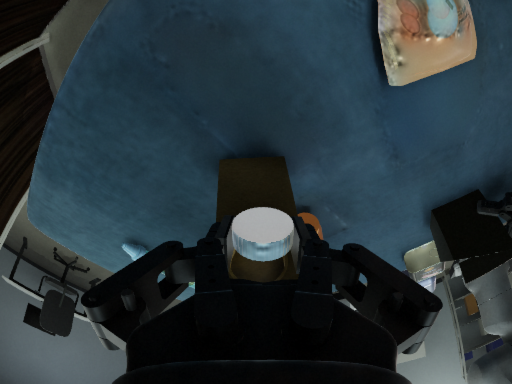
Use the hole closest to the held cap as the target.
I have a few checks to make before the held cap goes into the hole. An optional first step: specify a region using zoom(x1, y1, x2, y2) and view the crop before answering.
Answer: zoom(210, 170, 350, 310)
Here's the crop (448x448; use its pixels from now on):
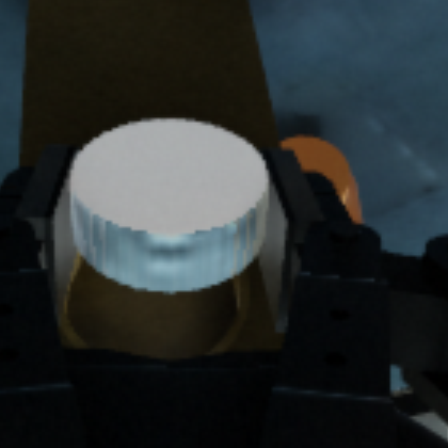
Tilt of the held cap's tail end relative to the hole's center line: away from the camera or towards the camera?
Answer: away
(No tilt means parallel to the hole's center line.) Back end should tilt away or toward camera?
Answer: toward
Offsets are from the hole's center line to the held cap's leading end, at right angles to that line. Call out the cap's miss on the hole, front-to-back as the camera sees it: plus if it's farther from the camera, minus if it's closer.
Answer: +4 mm
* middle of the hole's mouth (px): (151, 287)
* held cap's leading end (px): (168, 225)
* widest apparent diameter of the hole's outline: 177 px
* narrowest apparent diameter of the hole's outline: 158 px
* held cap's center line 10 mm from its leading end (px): (169, 186)
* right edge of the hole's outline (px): (240, 287)
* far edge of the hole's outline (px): (152, 212)
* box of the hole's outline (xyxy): [63, 212, 240, 371]
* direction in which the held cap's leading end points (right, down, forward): [0.00, 0.88, 0.47]
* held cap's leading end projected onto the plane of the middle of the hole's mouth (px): (167, 271)
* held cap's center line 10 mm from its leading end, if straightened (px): (169, 199)
